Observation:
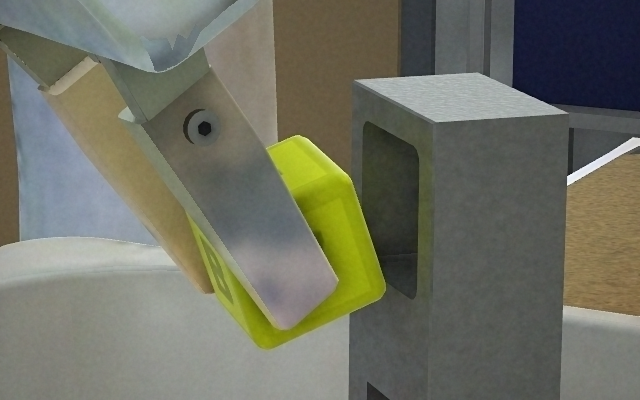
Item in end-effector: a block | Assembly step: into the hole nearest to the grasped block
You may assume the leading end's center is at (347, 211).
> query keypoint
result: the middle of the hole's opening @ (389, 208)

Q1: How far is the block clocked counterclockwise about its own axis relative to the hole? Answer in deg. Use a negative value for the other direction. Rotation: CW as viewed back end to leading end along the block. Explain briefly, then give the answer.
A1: Across its leading end, its midline runs from (327, 151) to (367, 270)
Matched to the hole, that would run from (325, 149) to (369, 272)
So it's rolled about 6° clockwise
Answer: -6
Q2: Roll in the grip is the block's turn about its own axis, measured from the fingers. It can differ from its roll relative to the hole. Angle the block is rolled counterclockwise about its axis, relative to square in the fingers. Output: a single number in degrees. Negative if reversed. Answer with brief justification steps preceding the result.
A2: Across its leading end, its midline runs from (327, 151) to (367, 270)
Square in the fingers, that would run from (325, 149) to (369, 272)
So it's rolled about 6° clockwise
Answer: -6
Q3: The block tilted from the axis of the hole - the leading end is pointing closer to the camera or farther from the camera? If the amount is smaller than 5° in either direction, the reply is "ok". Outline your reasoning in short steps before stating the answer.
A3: If it were straight, the block would be seen about 70° from end-on
It's seen about 78° from end-on
Its back end leans 78 - 70 = 8° farther from the camera, so its leading end points closer to the camera
Answer: Closer
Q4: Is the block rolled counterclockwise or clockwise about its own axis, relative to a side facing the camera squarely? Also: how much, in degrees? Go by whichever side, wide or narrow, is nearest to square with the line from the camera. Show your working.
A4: Across its leading end, its midline runs from (327, 151) to (367, 270)
Square to the camera, that would run from (319, 148) to (376, 274)
So it's rolled about 27° clockwise
Answer: 27° clockwise
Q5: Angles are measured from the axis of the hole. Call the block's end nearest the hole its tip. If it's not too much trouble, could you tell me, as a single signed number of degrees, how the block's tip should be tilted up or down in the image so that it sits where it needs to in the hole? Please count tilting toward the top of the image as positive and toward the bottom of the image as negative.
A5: -19°
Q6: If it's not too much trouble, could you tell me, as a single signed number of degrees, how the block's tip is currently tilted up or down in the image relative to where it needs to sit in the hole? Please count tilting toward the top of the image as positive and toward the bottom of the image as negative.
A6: +19°
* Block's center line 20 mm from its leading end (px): (272, 245)
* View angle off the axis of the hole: 69°
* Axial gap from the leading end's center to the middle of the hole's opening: 10.6 mm
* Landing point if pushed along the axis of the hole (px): (389, 208)
